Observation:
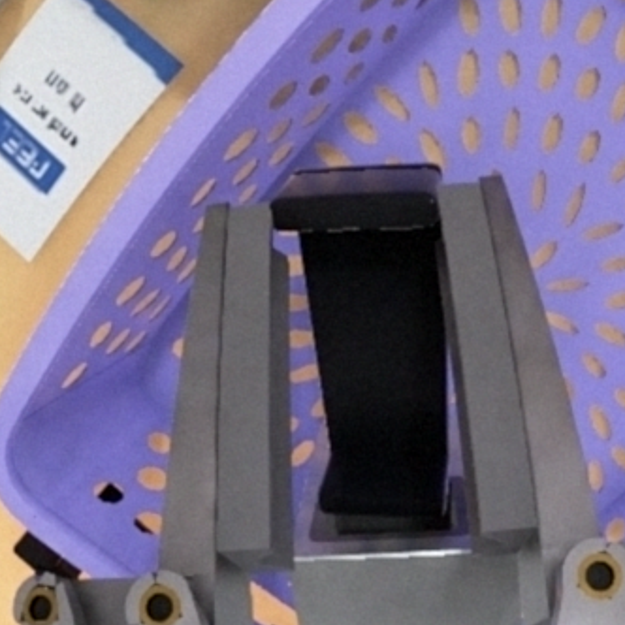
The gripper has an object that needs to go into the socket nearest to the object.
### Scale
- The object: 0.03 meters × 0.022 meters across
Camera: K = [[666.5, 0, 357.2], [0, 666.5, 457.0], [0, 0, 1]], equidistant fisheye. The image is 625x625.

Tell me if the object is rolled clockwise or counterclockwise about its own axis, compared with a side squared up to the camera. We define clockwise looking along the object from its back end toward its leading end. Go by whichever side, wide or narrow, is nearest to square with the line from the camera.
clockwise
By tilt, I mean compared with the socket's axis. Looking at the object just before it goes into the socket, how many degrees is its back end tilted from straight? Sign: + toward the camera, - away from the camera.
+12°
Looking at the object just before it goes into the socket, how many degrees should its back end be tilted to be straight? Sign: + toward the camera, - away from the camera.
-12°
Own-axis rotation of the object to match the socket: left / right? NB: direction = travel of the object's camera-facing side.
right
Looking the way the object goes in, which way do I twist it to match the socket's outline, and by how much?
Counterclockwise, 7°
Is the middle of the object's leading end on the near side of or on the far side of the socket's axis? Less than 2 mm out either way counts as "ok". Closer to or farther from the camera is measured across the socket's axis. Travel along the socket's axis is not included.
far side
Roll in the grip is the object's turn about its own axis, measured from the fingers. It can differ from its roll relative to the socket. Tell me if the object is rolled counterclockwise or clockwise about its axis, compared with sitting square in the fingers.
clockwise
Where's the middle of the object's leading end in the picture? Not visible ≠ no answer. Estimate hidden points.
x=386, y=488
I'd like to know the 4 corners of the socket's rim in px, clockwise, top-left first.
x=331, y=486, x=451, y=480, x=458, y=529, x=322, y=536
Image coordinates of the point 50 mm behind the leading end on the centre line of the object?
x=369, y=302
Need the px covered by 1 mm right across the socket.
4.2
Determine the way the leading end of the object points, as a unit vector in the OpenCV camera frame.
[0.09, 0.77, 0.63]
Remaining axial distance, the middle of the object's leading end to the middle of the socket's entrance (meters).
0.0026 m
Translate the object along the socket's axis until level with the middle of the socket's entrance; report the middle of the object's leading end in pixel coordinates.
x=387, y=497
